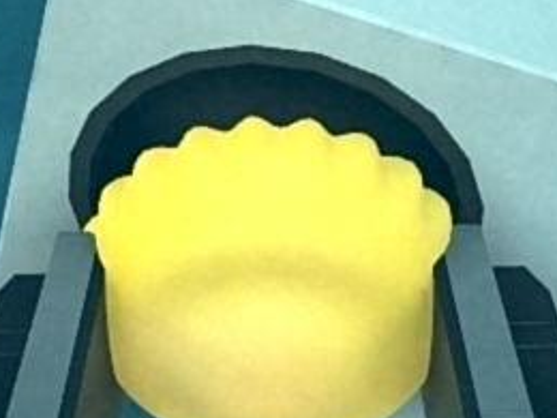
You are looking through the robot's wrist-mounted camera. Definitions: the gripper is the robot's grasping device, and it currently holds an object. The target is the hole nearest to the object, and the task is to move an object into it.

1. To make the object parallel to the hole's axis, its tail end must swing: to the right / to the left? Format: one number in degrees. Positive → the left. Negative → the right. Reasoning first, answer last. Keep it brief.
Leading end at (271, 245)
20 mm back along its center line: (270, 370)
If it were straight, that would be at (247, 369)
The difference has a component of 22.7 px to the right
At about 8.78 px/mm, that's 22.7 / 8.78 = 2.6 mm
Its tail end leans asin(2.6 / 20) = 7° that way, so its leading end points to the left
Final answer: 7

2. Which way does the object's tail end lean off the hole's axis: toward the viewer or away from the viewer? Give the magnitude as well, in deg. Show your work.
Leading end at (271, 245)
20 mm back along its center line: (270, 370)
If it were straight, that would be at (247, 369)
The difference has a component of 2.2 px toward the viewer
At about 5.58 px/mm, that's 2.2 / 5.58 = 0.4 mm
Its tail end leans asin(0.4 / 20) = 1° that way, so its leading end points away from the viewer
Final answer: Toward, 1°

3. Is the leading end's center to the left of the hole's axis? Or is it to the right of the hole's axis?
Right

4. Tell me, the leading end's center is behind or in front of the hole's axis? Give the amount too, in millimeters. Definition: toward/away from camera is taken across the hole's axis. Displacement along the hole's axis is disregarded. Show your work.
Leading end at (271, 245), hole at (272, 214)
Gap along the axis ≈ 3.5 mm
Pushed straight in, it lands at (274, 225)
Its miss has a component of 10.8 px away from the viewer
Scale that way ≈ 5.59 px/mm
Offset = 10.8 / 5.59 = 1.9 mm
Final answer: Behind, 1.9 mm
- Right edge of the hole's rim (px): (458, 249)
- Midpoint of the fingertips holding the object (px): (271, 317)
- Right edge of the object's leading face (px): (444, 261)
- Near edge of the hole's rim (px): (299, 67)
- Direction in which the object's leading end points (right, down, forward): [0.00, -0.64, 0.76]
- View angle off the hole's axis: 45°
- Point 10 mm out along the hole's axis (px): (261, 271)
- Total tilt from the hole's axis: 8°
